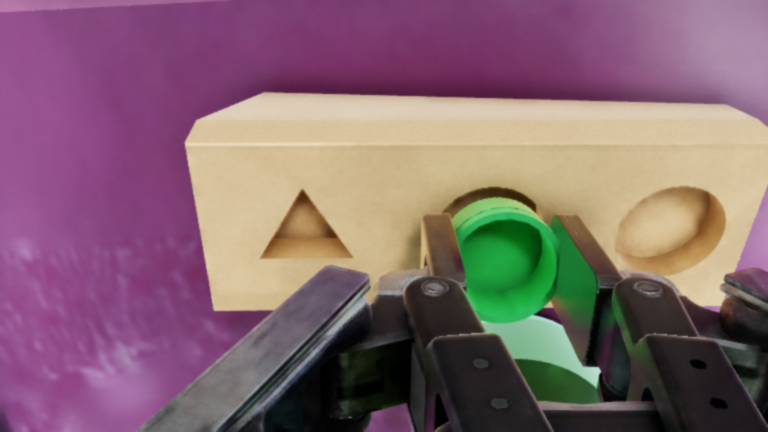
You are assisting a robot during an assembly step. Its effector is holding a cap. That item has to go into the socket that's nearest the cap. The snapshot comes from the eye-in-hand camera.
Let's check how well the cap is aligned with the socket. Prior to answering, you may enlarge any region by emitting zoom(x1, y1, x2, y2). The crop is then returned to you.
zoom(360, 120, 570, 330)
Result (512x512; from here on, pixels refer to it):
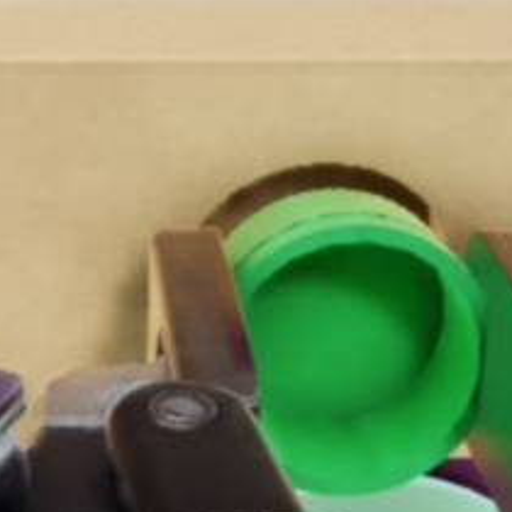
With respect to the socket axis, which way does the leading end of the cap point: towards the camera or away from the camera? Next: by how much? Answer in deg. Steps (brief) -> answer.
Leading end at [324, 310]
10 mm back along its center line: [340, 341]
If it were straight, that would be at [339, 365]
The difference has a component of 20.0 px towards the camera
At about 7.42 px/mm, that's 20.0 / 7.42 = 2.7 mm
Its tail end leans asin(2.7 / 10) = 16° that way, so its leading end points away from the camera
Answer: 16° away
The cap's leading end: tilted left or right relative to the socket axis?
Left
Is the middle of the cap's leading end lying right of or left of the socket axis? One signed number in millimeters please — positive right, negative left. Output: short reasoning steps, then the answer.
Leading end at [324, 310], socket at [313, 280]
Gap along the axis ≈ 5.9 mm
Pushed straight in, it lands at [315, 279]
Its miss has a component of 1.7 px right
Scale that way ≈ 8.84 px/mm
Offset = 1.7 / 8.84 = 0.2 mm
Answer: 0.2
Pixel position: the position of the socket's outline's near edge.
[282, 170]
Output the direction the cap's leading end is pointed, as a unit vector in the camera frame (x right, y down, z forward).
[-0.02, -0.29, 0.96]
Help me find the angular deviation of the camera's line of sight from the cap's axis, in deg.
22
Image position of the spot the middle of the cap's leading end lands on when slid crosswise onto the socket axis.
[322, 310]
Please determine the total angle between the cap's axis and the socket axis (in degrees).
16
